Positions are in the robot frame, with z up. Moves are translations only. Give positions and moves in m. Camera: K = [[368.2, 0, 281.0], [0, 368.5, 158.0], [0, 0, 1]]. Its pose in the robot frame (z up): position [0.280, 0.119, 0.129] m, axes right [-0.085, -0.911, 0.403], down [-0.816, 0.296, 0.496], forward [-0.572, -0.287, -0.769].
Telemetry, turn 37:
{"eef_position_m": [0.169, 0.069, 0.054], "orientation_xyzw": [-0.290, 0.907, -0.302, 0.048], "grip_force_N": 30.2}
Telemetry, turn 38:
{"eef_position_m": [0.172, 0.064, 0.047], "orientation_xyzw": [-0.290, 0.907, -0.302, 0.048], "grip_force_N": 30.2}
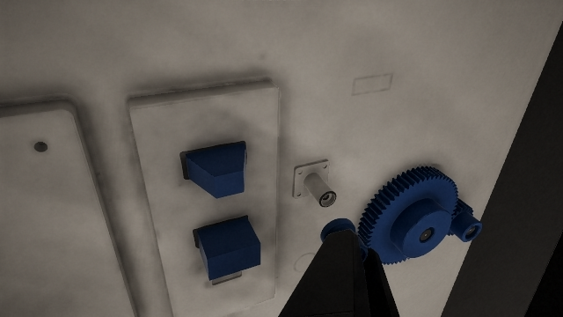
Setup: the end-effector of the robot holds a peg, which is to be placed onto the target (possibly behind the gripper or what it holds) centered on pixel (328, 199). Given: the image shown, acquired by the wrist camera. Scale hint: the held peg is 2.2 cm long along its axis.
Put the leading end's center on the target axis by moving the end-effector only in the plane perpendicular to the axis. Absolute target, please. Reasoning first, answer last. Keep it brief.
Now at [0.172, 0.064, 0.047]
Move by [0.004, -0.004, 0.000]
x: 0.172 + 0.004 = 0.176
y: 0.064 - 0.004 = 0.060
z: 0.047 + 0.000 = 0.047
Answer: [0.176, 0.060, 0.047]
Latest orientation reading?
[-0.290, 0.907, -0.302, 0.048]
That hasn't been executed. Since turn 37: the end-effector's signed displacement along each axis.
[0.003, -0.005, -0.007]
